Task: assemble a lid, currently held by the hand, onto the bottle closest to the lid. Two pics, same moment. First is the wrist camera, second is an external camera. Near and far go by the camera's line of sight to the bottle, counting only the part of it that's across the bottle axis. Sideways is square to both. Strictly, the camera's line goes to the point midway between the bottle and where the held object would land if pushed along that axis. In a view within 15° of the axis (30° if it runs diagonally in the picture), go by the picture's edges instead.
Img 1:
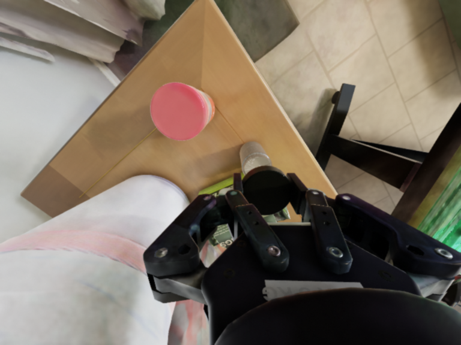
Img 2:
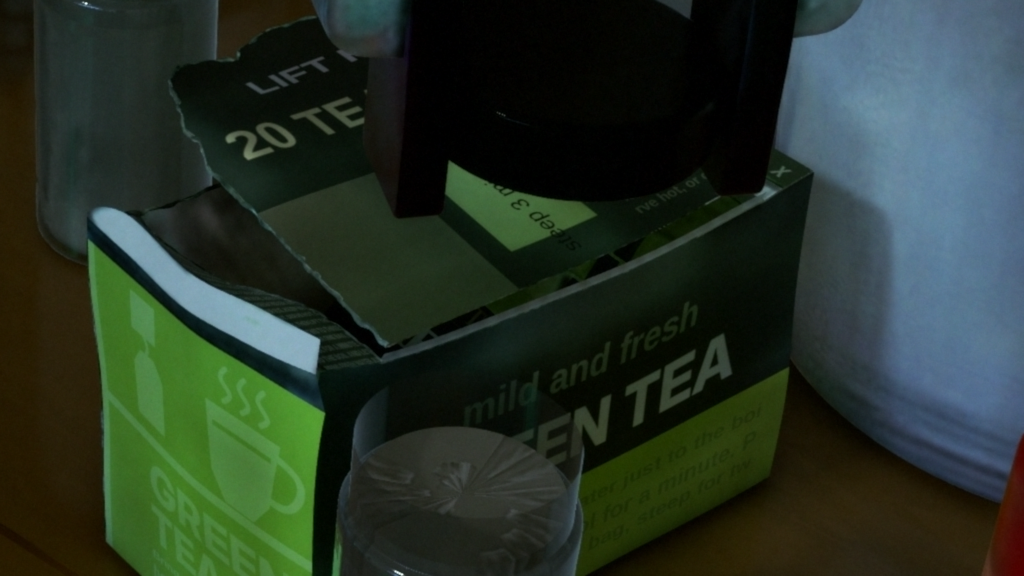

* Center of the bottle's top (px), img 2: (463, 494)
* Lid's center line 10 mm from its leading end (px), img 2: (572, 62)
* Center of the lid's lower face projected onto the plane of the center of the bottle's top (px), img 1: (253, 159)
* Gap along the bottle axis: 84 mm
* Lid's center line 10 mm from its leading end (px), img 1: (266, 193)
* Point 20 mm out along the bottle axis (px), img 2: (473, 404)
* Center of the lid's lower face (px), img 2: (564, 119)
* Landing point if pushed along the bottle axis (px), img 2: (509, 535)
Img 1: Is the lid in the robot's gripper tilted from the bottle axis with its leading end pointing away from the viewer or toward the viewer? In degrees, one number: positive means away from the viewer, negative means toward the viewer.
-0.2
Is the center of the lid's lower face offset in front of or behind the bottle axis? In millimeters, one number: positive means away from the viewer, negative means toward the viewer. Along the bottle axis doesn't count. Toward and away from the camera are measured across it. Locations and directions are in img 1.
-13
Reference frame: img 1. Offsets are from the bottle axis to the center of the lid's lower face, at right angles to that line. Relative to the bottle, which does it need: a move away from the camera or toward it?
away
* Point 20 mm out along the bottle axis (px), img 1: (259, 173)
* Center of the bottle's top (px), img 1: (257, 167)
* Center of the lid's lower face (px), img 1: (264, 188)
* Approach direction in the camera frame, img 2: [-0.10, 0.81, 0.58]
